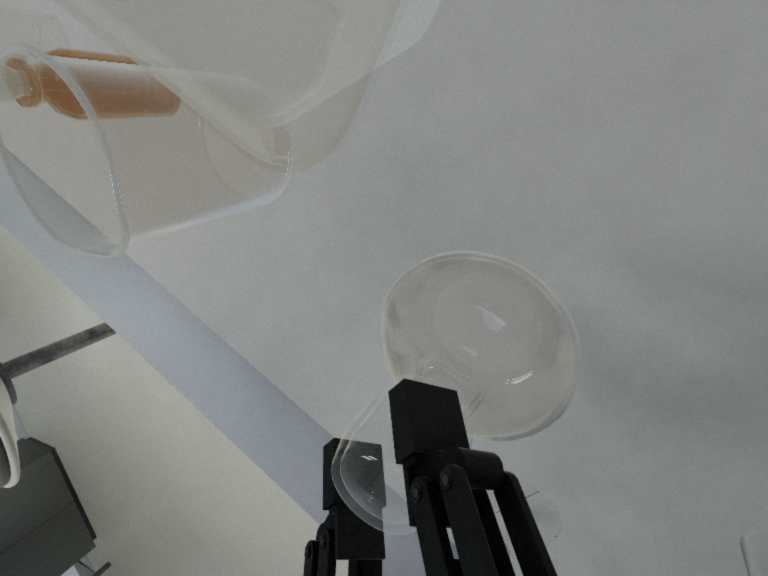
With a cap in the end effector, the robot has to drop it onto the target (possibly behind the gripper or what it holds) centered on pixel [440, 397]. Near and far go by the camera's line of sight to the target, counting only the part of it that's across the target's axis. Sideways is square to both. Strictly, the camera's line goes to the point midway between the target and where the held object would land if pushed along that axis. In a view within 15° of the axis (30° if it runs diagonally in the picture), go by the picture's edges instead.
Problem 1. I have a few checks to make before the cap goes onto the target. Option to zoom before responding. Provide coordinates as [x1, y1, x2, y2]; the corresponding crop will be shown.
[320, 310, 530, 520]
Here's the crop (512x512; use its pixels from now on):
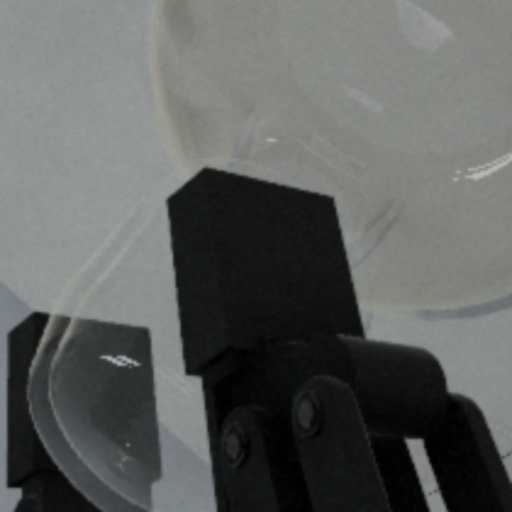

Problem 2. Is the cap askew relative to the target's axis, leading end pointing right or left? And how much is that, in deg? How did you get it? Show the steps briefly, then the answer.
Leading end at [257, 259]
30 mm back along its center line: [149, 416]
If it were straight, that would be at [155, 417]
The difference has a component of 5.3 px left
At about 9.18 px/mm, that's 5.3 / 9.18 = 0.6 mm
Its rear end leans asin(0.6 / 30) = 1° that way, so its leading end points right
Final answer: 1° right

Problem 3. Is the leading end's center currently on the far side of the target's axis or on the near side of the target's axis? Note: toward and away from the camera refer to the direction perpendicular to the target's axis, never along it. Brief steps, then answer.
Leading end at [257, 259], target at [294, 212]
Gap along the axis ≈ 15.0 mm
Pushed straight on, it lands at [295, 199]
Its miss has a component of 10.8 px to the near side
Scale that way ≈ 5.15 px/mm
Offset = 10.8 / 5.15 = 2.1 mm
Final answer: near side

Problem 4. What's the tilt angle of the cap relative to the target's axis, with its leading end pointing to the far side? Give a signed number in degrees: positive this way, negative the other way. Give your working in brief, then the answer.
Leading end at [257, 259]
30 mm back along its center line: [149, 416]
If it were straight, that would be at [155, 417]
The difference has a component of 2.8 px to the far side
At about 5.66 px/mm, that's 2.8 / 5.66 = 0.5 mm
Its rear end leans asin(0.5 / 30) = 1° that way, so its leading end points to the near side
Final answer: -1

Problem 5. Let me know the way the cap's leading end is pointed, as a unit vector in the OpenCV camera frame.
[0.49, -0.34, 0.80]

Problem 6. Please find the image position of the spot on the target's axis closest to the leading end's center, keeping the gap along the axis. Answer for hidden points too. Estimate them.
[256, 272]

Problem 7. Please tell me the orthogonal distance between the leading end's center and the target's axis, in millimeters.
2.3
